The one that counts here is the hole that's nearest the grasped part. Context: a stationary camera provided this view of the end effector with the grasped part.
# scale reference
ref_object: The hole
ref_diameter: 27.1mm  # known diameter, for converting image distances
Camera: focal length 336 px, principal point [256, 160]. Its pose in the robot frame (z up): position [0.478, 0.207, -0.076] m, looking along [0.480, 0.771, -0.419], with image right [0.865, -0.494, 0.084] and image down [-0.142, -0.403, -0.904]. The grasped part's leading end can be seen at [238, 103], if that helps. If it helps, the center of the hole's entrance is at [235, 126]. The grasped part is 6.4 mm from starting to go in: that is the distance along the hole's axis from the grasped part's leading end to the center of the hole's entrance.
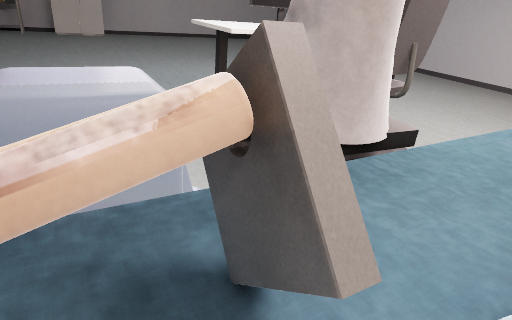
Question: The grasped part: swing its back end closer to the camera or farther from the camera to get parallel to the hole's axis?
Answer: closer
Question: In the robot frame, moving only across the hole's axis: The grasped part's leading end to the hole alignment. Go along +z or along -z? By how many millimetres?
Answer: -z, 14 mm
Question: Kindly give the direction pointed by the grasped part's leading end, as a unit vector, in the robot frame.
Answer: [0.96, -0.01, 0.29]
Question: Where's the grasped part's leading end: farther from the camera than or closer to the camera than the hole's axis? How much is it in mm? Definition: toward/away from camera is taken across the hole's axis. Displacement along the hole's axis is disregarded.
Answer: closer, 17 mm
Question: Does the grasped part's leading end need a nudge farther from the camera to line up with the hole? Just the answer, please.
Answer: yes
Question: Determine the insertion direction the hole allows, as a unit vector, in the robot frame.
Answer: [1.00, 0.00, 0.00]
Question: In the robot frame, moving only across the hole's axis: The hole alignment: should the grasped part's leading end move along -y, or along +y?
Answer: +y
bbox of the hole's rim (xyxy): [222, 93, 251, 157]
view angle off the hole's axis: 64°
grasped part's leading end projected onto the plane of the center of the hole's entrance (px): [253, 102]
